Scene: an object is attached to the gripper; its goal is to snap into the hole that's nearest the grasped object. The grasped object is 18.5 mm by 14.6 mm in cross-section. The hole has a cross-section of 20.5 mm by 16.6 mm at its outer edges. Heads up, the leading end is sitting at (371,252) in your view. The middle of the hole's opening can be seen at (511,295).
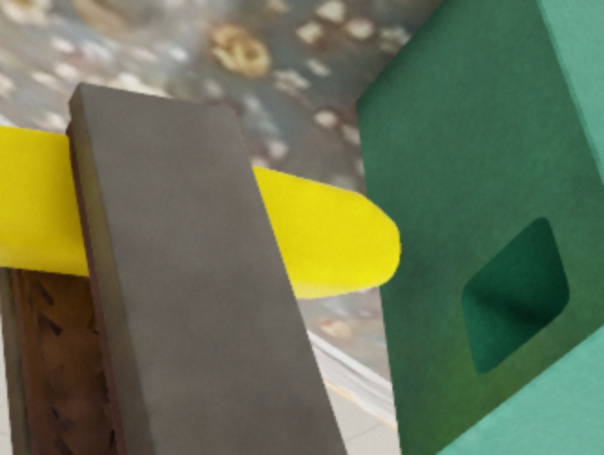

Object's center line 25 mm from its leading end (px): (218,229)
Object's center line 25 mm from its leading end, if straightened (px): (214,197)
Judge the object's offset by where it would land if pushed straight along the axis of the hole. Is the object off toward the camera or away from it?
away
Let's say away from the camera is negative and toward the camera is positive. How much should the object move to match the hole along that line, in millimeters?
+8.4 mm
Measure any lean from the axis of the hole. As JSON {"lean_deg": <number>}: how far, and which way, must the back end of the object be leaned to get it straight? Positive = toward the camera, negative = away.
{"lean_deg": -9.5}
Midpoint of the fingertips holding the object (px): (110,181)
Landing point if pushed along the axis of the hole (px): (476,290)
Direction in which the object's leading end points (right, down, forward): [0.87, 0.16, 0.47]
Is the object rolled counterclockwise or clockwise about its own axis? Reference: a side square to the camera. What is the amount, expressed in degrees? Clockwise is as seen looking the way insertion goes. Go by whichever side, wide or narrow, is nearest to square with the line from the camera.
15.1 deg counterclockwise
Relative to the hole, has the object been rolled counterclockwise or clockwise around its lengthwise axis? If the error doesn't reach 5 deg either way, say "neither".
Clockwise
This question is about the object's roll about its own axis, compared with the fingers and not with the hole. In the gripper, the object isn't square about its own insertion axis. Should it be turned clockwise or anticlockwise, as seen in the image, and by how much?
anticlockwise, 23.5°
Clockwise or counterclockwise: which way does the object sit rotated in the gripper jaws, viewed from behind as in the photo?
Clockwise
